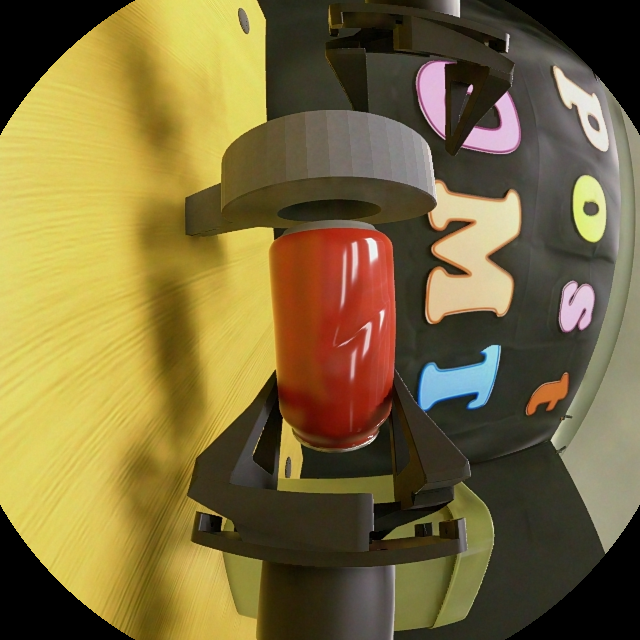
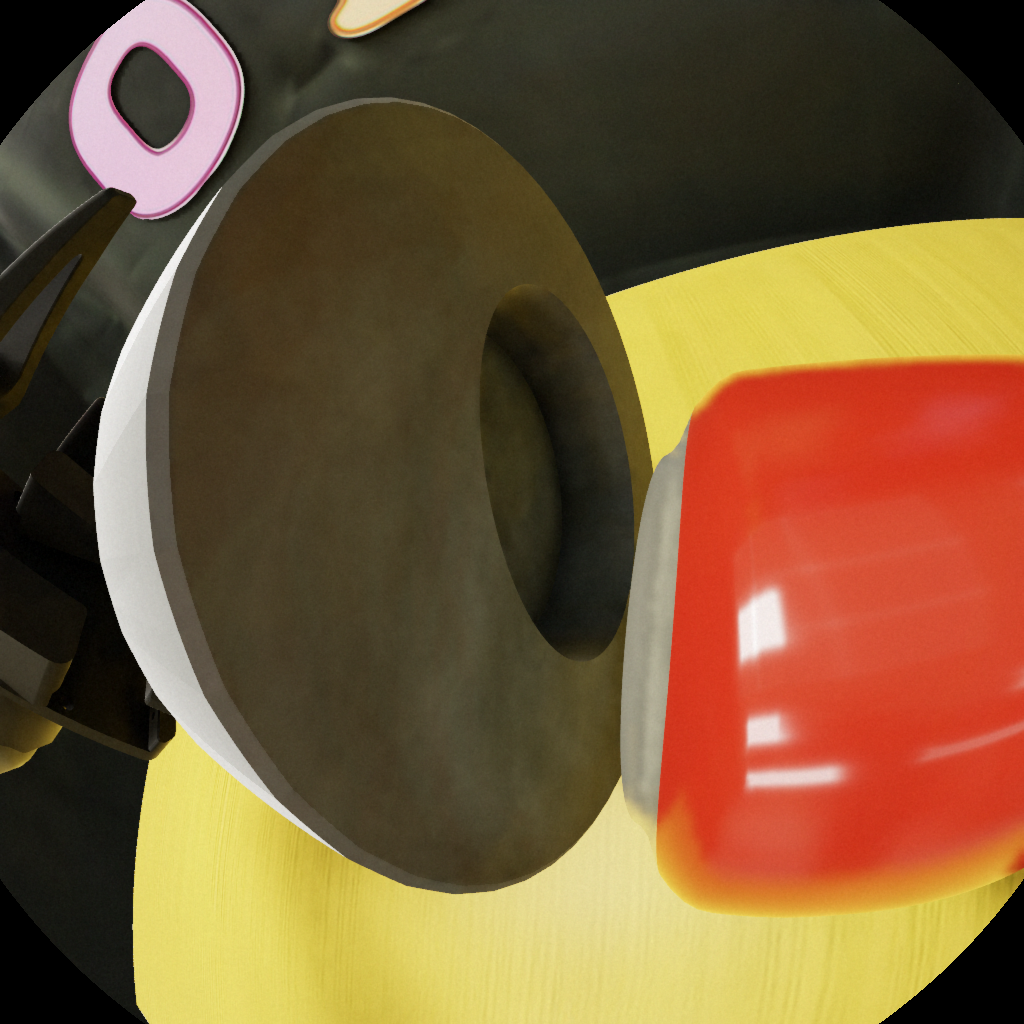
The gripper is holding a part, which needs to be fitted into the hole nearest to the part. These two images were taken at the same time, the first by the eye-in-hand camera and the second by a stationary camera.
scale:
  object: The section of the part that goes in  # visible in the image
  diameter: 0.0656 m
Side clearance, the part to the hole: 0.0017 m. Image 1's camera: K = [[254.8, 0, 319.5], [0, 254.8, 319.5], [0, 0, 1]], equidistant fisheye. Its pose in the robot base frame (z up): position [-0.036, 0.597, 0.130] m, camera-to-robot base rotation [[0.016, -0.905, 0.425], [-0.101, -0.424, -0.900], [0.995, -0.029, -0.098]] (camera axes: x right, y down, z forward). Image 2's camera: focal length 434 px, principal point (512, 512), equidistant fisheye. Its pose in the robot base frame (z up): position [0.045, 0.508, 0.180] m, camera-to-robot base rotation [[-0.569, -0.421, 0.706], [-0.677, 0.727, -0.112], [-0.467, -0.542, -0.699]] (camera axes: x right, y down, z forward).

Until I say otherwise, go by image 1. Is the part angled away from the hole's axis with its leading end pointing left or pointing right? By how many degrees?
Right, 0.4°

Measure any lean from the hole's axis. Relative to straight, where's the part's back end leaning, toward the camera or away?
It's leaning toward the camera.

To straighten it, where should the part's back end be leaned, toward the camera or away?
It should be leaned away from the camera.

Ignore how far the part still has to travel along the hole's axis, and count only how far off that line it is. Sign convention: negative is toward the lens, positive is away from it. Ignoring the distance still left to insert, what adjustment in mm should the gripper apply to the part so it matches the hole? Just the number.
32.8

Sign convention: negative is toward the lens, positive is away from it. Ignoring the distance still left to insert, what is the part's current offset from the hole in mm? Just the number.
-32.8

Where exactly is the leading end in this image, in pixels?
(329, 229)

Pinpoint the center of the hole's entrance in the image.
(329, 212)

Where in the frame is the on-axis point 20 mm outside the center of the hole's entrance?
(330, 241)

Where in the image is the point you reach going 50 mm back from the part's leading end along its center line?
(333, 322)

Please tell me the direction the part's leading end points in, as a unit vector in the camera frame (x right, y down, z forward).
[-0.04, -0.99, -0.14]

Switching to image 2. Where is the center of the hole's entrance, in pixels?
(585, 467)

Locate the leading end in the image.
(673, 640)

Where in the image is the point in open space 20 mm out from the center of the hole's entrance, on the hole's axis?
(693, 451)

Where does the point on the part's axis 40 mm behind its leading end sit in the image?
(957, 632)

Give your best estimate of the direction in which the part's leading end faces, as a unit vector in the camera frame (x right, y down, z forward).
[-0.85, 0.05, 0.53]

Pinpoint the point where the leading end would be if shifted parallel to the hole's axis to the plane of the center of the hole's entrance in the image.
(559, 640)

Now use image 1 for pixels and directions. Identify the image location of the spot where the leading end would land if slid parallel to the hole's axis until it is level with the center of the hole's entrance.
(327, 200)

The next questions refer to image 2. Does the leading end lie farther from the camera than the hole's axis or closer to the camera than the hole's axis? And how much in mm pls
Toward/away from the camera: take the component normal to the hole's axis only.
Closer, 17.6 mm

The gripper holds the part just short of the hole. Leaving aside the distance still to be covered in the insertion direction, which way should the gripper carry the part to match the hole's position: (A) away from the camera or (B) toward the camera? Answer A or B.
A
